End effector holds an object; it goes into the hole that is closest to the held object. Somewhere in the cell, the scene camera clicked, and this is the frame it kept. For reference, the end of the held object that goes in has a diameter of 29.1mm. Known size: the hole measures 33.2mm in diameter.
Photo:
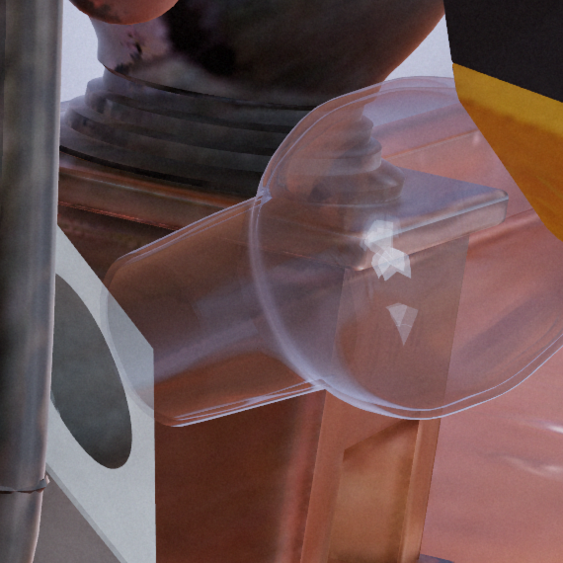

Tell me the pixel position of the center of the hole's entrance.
[78, 368]
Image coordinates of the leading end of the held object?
[156, 339]
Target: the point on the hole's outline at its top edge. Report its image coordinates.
[35, 267]
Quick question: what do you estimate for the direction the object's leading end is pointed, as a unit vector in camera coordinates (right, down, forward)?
[-0.76, 0.28, 0.59]
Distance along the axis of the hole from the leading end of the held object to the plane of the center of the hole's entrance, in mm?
12.8 mm
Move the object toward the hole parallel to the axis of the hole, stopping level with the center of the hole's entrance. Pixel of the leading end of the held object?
[84, 370]
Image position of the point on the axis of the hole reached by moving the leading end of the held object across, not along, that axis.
[151, 337]
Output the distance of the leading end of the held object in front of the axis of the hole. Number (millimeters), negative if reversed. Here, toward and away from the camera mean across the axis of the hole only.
-2.1
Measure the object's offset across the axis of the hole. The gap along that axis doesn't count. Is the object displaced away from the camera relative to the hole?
Yes
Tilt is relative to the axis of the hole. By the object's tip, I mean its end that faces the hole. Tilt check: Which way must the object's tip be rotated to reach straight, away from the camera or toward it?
The tip must be rotated 15° toward the camera.
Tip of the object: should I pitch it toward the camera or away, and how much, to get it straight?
Toward, 15°
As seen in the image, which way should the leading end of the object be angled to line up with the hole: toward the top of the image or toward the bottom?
bottom
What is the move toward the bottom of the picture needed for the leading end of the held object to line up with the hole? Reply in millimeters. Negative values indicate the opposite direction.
-0.6
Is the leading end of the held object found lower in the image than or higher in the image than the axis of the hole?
Lower
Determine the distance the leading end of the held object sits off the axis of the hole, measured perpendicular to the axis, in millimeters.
2.2
